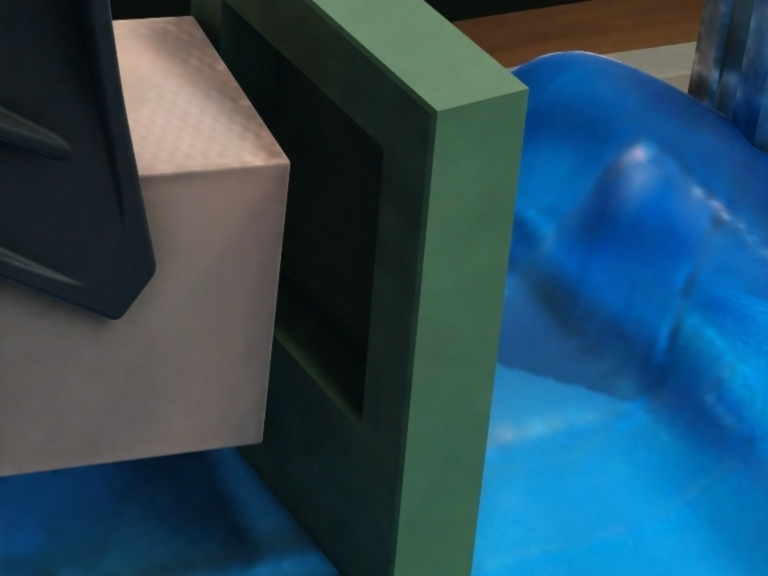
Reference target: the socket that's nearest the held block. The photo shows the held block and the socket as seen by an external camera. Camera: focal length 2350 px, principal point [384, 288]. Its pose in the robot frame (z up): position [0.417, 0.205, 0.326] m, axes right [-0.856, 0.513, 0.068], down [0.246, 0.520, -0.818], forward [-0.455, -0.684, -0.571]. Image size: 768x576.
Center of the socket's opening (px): [290, 212]
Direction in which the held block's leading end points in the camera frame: [0.93, -0.10, 0.36]
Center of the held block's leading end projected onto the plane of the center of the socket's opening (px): [263, 216]
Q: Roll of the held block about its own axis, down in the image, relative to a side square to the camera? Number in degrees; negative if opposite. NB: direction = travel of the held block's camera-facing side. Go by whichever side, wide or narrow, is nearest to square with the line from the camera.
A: 32
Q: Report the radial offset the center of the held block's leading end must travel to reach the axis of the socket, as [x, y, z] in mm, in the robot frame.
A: [0.0, 10.1, 6.9]
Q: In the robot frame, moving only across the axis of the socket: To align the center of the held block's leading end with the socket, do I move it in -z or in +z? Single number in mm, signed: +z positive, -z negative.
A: 6.9
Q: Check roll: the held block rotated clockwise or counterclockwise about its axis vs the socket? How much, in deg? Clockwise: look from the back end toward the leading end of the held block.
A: Counterclockwise, 1 degree
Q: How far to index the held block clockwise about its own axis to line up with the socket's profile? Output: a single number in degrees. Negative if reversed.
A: 1
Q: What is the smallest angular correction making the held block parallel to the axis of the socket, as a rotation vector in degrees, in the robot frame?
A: [0, 3, 10]
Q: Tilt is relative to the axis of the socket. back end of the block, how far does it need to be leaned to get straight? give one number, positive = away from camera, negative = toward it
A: -6°
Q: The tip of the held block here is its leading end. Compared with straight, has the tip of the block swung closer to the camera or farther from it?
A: closer
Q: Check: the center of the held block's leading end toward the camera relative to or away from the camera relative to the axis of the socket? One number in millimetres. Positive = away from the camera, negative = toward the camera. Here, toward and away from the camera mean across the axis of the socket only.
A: 12.2
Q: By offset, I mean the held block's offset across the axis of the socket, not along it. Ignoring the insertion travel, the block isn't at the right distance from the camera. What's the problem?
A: It's too far from the camera.
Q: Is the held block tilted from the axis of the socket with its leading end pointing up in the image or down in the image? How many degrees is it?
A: Down, 9 degrees
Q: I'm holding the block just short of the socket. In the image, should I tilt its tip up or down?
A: Up
